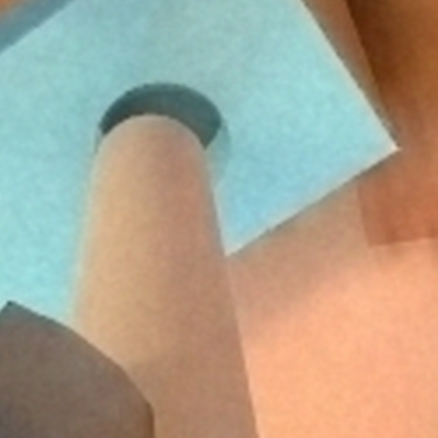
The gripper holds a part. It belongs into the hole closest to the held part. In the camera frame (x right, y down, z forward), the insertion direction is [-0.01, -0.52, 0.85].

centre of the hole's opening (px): (162, 148)
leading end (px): (150, 171)
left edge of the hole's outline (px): (94, 152)
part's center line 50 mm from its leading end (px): (155, 292)
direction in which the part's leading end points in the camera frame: [0.00, -0.37, 0.93]
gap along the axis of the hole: 0.0120 m

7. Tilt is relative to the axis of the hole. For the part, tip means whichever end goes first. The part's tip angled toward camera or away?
away

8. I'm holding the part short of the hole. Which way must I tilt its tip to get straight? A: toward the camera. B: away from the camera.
A

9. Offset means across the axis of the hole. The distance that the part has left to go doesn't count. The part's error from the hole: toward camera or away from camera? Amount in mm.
Toward camera, 1.9 mm.

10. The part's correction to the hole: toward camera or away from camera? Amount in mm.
Away from camera, 1.9 mm.

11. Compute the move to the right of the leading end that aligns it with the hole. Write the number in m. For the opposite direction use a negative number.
+0.0018
